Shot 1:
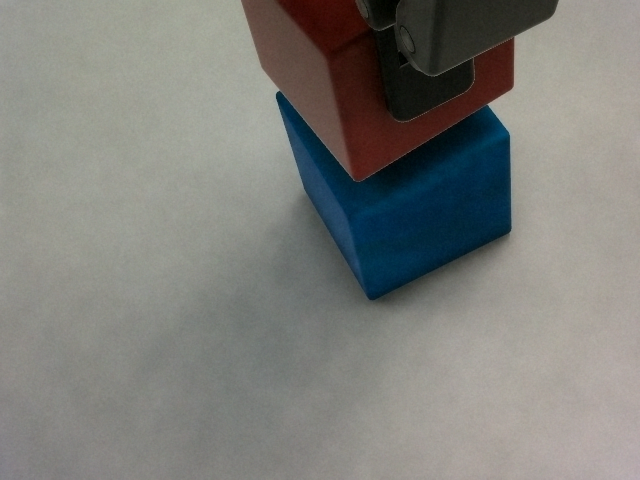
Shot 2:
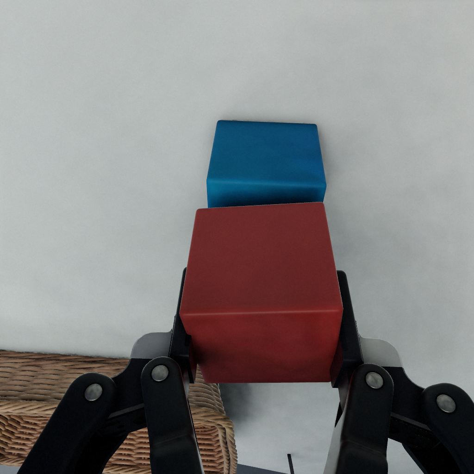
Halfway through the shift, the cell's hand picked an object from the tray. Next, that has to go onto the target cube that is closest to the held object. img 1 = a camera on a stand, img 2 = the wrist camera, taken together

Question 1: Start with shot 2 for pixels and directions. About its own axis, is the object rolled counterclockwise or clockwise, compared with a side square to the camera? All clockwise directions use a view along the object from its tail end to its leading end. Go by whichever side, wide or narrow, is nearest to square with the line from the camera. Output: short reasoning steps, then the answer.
Across its leading end, its midline runs from [205, 249] to [321, 244]
Square to the camera, that would run from [205, 247] to [321, 246]
So it's rolled about 3° counterclockwise
So: Counterclockwise
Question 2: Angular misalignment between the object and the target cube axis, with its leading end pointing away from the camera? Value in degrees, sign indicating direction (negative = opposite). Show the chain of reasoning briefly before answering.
Leading end at [262, 247]
30 mm back along its center line: [263, 305]
If it were straight, that would be at [261, 305]
The difference has a component of 0.1 px towards the camera
At about 1.52 px/mm, that's 0.1 / 1.52 = 0.1 mm
Its tail end leans asin(0.1 / 30) = 0° that way
So: 0
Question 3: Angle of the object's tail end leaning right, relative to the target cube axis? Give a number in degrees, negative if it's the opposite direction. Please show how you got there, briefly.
Leading end at [262, 247]
30 mm back along its center line: [263, 305]
If it were straight, that would be at [261, 305]
The difference has a component of 1.6 px right
At about 2.67 px/mm, that's 1.6 / 2.67 = 0.6 mm
Its tail end leans asin(0.6 / 30) = 1° that way, so its leading end points left
So: 1
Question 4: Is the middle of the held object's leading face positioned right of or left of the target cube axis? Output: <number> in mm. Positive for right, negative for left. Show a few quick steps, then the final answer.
Leading end at [262, 247], target cube at [262, 226]
Gap along the axis ≈ 13.5 mm
Pushed straight on, it lands at [263, 225]
Its miss has a component of 0.1 px right
Scale that way ≈ 2.21 px/mm
Offset = 0.1 / 2.21 = 0.0 mm
So: 0.0
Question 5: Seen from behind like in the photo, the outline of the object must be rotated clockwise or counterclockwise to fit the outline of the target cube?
clockwise
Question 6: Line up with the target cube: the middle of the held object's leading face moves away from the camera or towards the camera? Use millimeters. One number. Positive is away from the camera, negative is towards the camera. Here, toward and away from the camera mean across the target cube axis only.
0.6
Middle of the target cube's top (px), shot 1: [387, 111]
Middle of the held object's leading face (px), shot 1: [384, 78]
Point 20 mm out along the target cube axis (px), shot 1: [379, 63]
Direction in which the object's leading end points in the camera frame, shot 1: [0.15, 0.51, 0.84]
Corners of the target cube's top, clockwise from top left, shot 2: [205, 179], [327, 185], [310, 264], [210, 259]
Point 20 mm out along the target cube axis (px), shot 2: [262, 259]
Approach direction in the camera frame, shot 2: [0.06, -0.72, 0.69]
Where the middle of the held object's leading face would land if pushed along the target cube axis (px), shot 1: [389, 110]
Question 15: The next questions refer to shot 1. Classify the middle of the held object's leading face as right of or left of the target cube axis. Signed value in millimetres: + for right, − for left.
0.6
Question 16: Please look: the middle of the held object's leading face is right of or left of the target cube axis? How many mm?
Right, 0.6 mm
